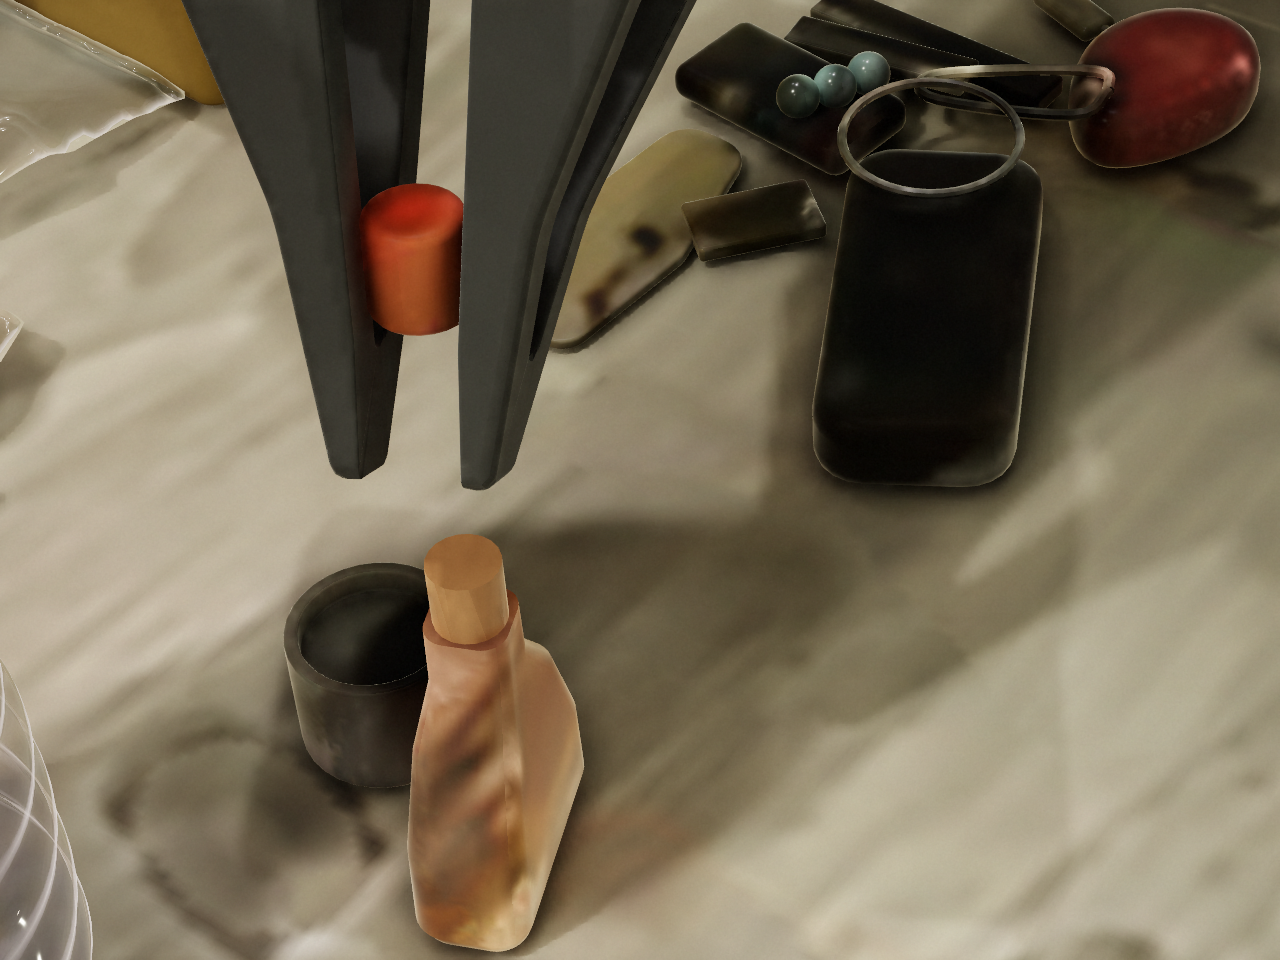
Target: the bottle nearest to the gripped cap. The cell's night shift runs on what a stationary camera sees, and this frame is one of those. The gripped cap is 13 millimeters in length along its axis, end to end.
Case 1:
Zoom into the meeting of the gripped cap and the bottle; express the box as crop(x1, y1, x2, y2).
crop(60, 20, 700, 660)
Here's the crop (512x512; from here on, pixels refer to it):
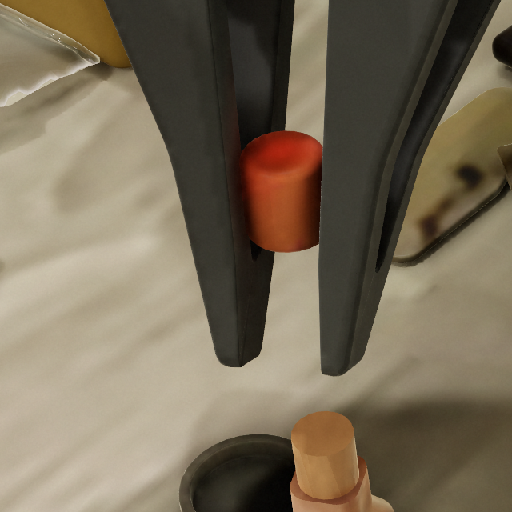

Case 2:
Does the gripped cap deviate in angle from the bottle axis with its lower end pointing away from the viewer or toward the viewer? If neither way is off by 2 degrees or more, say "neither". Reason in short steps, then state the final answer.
If it were straight, the gripped cap would be seen about 49° from end-on
It's seen about 53° from end-on
Its back end leans 53 - 49 = 4° away from the viewer, so its lower end points toward the viewer
Answer: toward

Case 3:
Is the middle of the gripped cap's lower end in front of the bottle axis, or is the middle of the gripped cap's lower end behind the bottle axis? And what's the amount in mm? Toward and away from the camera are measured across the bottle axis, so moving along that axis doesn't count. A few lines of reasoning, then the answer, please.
Lower end at [290, 229], bottle at [322, 433]
Gap along the axis ≈ 32.0 mm
Pushed straight on, it lands at [313, 389]
Its miss has a component of 45.0 px away from the viewer
Scale that way ≈ 4.75 px/mm
Offset = 45.0 / 4.75 = 9.5 mm
Answer: 9.5 mm behind
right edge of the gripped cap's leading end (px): [334, 224]
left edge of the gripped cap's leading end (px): [245, 234]
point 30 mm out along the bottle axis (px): [301, 283]
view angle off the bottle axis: 44 degrees
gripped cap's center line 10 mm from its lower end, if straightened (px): [282, 174]
